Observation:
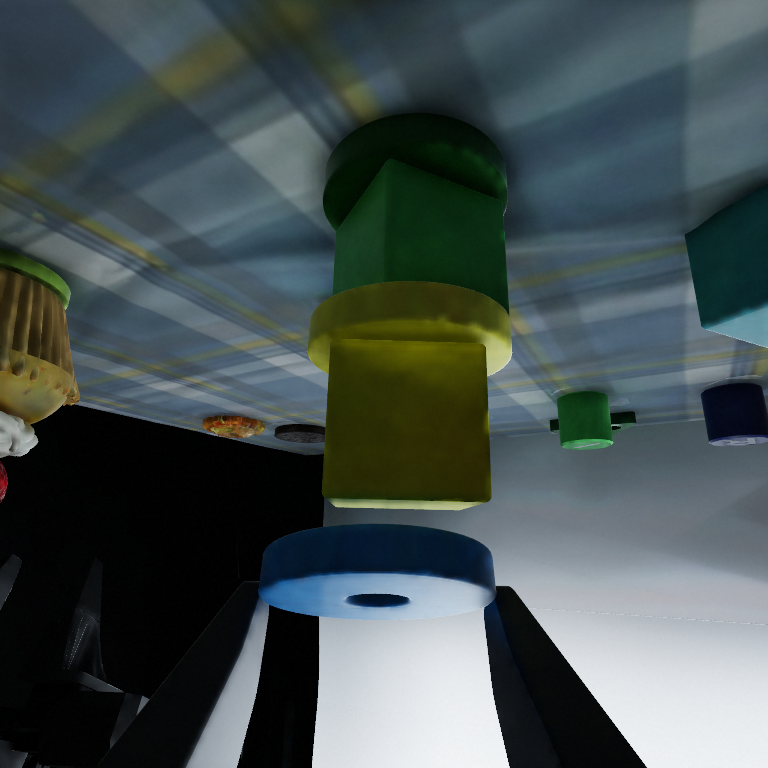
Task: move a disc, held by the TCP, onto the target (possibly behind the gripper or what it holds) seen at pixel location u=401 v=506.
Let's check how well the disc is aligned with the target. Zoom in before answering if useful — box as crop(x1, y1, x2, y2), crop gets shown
crop(150, 310, 540, 700)
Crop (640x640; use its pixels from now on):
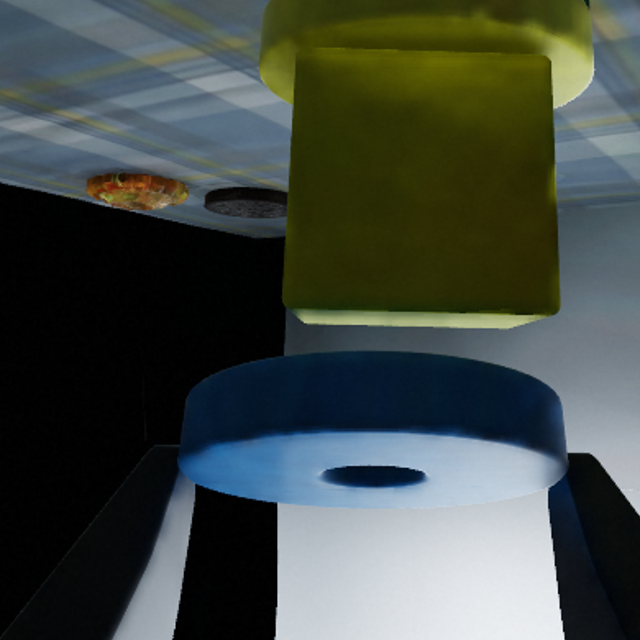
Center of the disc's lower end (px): [374, 408]
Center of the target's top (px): [412, 321]
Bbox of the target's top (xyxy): [279, 308, 565, 331]
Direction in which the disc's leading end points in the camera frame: [0.01, -0.83, 0.55]
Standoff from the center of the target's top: 10.2 mm
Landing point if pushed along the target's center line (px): [375, 321]
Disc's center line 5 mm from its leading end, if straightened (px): [373, 453]

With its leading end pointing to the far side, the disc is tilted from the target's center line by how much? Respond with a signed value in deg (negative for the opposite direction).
16

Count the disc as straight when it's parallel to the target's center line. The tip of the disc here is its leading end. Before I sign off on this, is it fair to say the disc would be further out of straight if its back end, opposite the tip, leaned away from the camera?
No

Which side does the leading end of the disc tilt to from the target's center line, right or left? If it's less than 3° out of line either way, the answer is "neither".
neither
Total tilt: 16°
